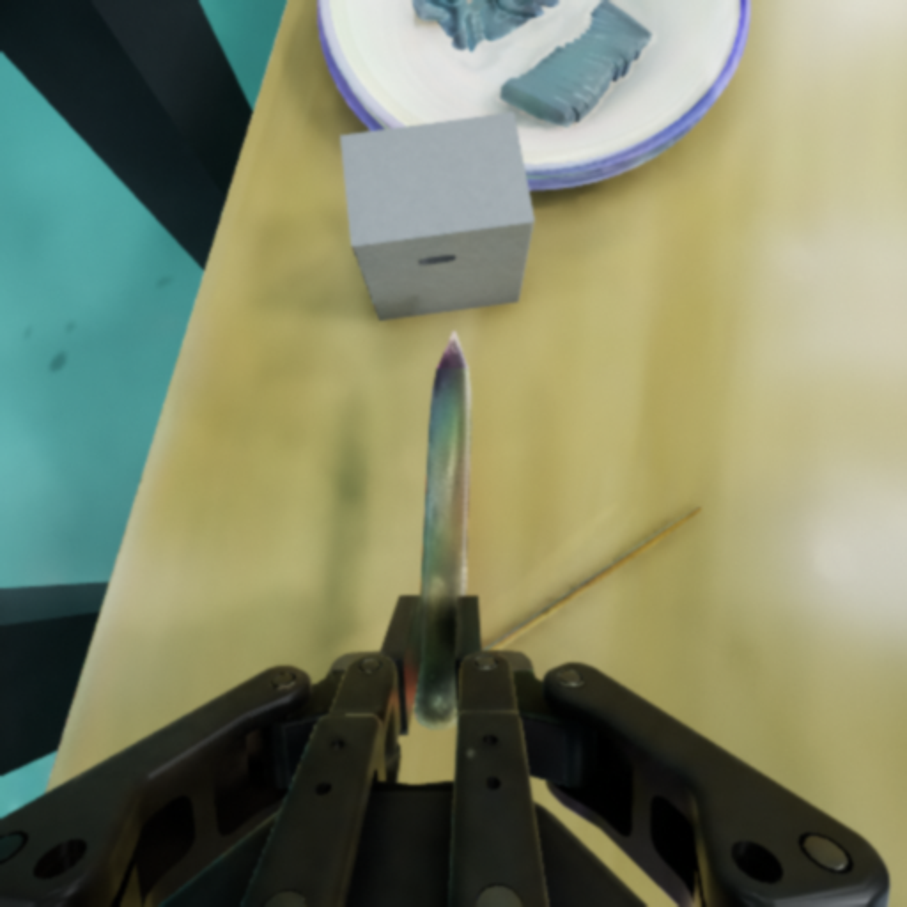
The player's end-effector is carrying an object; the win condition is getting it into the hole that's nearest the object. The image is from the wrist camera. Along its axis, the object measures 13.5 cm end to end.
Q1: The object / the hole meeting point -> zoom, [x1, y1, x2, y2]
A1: [240, 160, 580, 500]
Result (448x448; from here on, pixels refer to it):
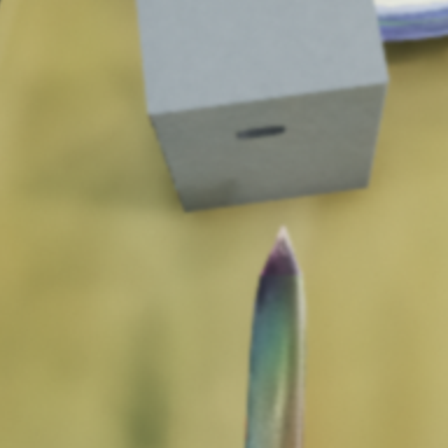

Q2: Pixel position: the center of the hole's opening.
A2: (260, 132)

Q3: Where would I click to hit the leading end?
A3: (283, 225)

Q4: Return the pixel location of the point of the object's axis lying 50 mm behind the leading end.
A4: (275, 399)

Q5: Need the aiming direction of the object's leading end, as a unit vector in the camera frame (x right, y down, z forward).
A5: [0.04, -0.97, 0.22]

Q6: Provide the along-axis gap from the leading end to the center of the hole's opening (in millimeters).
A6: 32.7 mm

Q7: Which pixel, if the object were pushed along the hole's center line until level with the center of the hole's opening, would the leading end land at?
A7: (268, 123)

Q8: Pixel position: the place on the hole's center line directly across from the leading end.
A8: (274, 233)

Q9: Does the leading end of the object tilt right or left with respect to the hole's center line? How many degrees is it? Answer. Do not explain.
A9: right, 10 degrees

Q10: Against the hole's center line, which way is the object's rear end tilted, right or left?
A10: left
